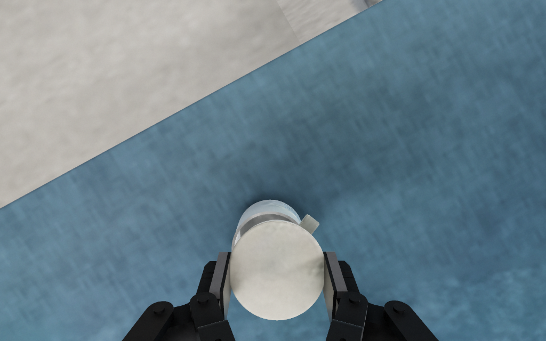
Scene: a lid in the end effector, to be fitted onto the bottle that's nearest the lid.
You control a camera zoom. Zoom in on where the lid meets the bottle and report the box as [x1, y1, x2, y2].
[210, 170, 360, 320]
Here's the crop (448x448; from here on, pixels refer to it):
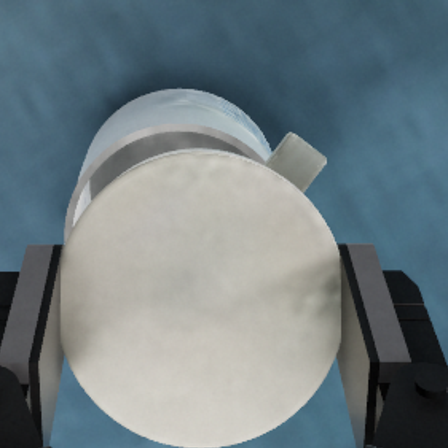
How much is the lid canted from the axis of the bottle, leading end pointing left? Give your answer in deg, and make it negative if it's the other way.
0
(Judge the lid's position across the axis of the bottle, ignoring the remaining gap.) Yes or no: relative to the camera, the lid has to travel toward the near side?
Yes
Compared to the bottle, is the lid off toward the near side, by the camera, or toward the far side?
Toward the far side, 6.4 mm.
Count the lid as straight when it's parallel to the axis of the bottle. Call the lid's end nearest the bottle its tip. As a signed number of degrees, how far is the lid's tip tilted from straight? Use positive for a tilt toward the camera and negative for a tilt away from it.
-8°
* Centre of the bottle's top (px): [179, 236]
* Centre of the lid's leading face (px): [198, 279]
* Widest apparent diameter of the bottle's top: 231 px
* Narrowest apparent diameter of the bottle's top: 223 px
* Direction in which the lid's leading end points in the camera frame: [-0.01, 0.07, 1.00]
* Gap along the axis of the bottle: 8.7 mm
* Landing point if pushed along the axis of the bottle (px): [198, 265]
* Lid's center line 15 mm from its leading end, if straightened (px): [200, 306]
